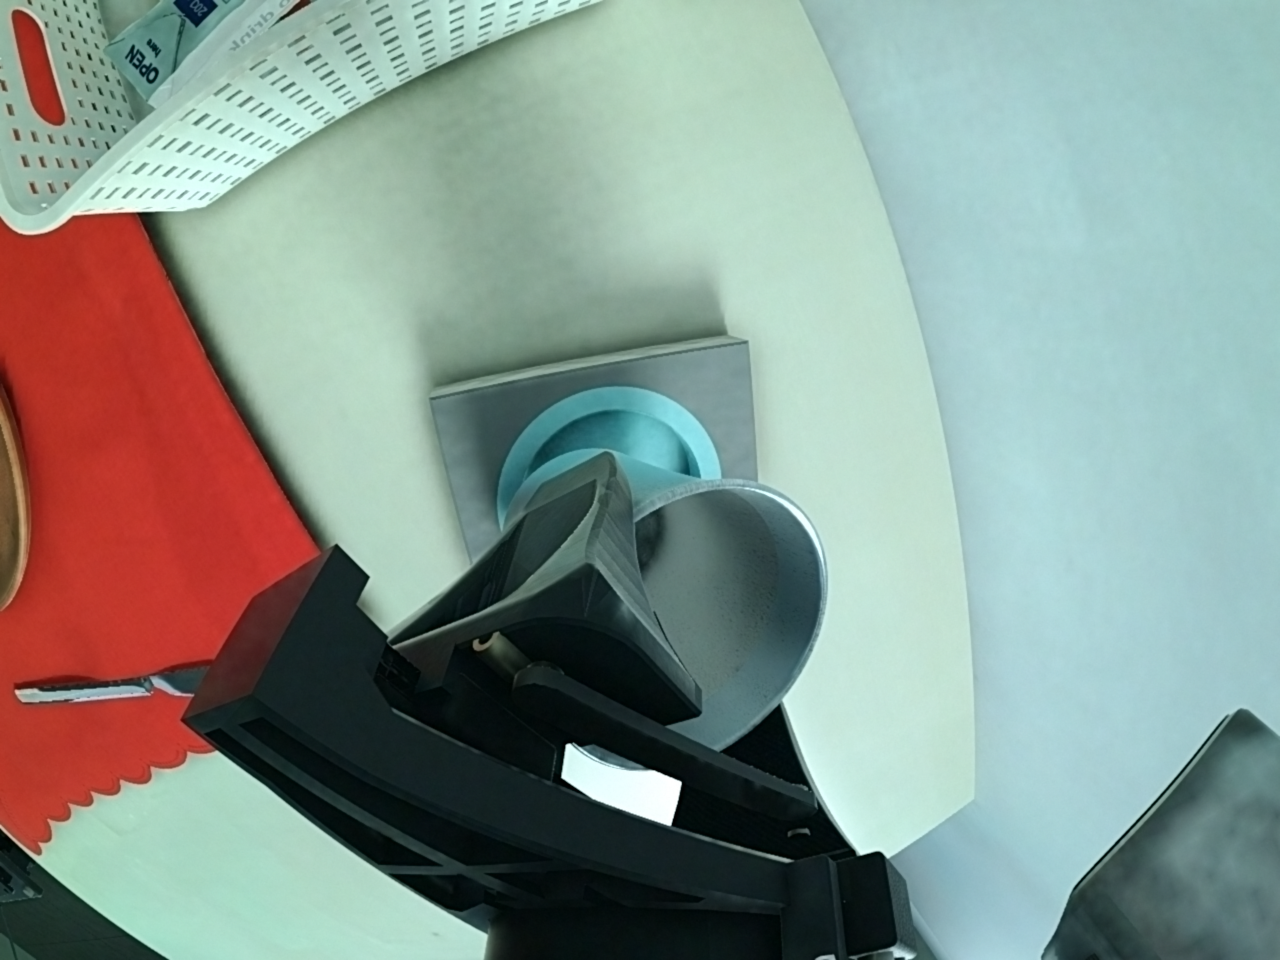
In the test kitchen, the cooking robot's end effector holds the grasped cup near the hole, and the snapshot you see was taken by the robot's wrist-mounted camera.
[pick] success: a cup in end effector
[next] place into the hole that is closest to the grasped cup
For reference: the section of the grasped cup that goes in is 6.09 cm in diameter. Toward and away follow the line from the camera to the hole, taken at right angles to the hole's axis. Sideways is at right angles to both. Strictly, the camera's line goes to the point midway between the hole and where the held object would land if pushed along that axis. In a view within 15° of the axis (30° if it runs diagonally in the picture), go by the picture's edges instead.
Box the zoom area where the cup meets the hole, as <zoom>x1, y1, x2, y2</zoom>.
<zoom>270, 230, 810, 770</zoom>
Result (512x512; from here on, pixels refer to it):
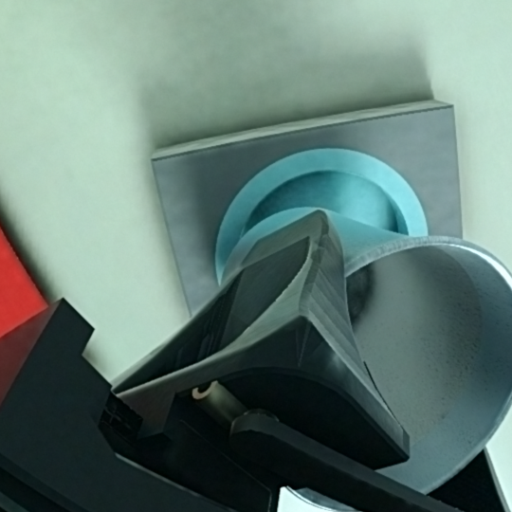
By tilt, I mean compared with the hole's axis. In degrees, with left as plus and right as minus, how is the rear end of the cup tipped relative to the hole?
-11.7°
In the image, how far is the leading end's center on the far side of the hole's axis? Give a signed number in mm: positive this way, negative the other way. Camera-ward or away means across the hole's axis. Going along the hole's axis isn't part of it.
2.4
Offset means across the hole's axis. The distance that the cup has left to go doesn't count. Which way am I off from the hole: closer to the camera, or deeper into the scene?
Deeper into the scene.
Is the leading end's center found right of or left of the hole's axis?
left
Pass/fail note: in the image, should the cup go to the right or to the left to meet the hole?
To the right
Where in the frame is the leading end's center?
[297, 286]
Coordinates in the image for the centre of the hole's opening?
[325, 257]
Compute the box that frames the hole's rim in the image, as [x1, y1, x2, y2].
[237, 170, 409, 335]
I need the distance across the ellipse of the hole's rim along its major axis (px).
176
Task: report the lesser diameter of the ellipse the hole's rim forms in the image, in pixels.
160
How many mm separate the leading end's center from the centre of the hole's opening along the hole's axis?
7.4 mm
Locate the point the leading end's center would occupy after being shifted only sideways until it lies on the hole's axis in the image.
[330, 264]
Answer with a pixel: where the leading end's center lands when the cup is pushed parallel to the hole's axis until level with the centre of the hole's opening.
[294, 278]
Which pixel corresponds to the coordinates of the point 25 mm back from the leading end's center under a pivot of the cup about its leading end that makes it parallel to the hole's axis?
[310, 318]
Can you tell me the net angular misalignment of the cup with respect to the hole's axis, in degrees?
11.8
